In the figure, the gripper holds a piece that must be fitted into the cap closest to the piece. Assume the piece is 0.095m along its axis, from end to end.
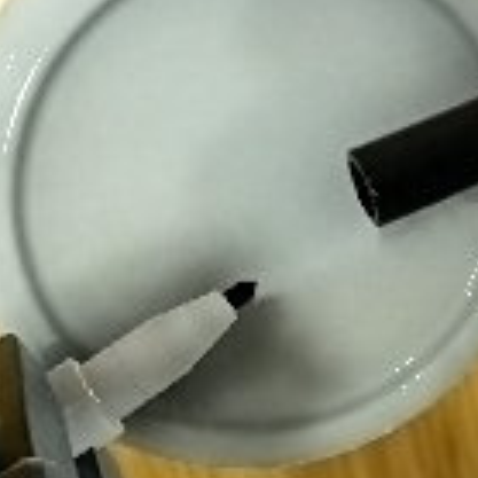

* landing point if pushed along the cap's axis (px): [386, 229]
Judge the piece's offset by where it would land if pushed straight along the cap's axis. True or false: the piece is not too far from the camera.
True
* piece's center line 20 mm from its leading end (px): [105, 389]
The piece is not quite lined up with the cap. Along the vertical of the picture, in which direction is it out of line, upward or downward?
Downward
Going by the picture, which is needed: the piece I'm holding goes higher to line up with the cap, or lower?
higher
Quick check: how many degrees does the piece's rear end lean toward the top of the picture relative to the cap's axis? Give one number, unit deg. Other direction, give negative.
-15.5
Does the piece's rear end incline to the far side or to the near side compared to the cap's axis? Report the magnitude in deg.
near side, 5.6 degrees
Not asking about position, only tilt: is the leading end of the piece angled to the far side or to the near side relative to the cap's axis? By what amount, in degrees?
far side, 5.6 degrees
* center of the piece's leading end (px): [257, 281]
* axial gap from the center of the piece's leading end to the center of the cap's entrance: 15.2 mm
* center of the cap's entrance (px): [362, 189]
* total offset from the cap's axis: 7.1 mm
